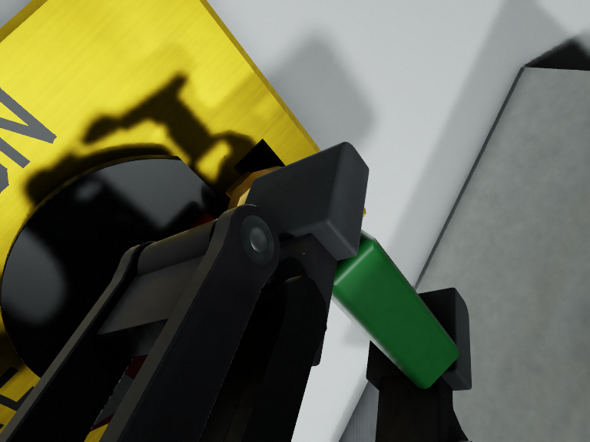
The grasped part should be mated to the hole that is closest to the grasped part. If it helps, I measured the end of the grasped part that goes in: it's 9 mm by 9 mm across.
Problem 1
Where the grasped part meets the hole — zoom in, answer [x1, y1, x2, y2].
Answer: [130, 90, 290, 250]
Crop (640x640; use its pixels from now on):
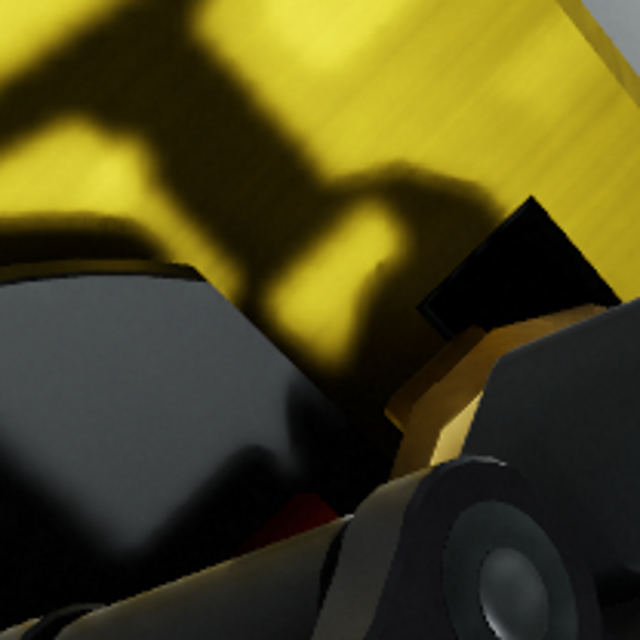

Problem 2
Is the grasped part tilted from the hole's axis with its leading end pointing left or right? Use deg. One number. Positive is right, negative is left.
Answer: 1

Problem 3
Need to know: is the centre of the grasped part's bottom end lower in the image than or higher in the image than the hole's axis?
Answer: lower
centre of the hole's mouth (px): (523, 306)
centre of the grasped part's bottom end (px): (454, 397)
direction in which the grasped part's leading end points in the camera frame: [-0.42, -0.33, 0.84]
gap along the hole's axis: 1.0 mm
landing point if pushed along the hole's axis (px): (449, 394)
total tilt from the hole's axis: 1 degree
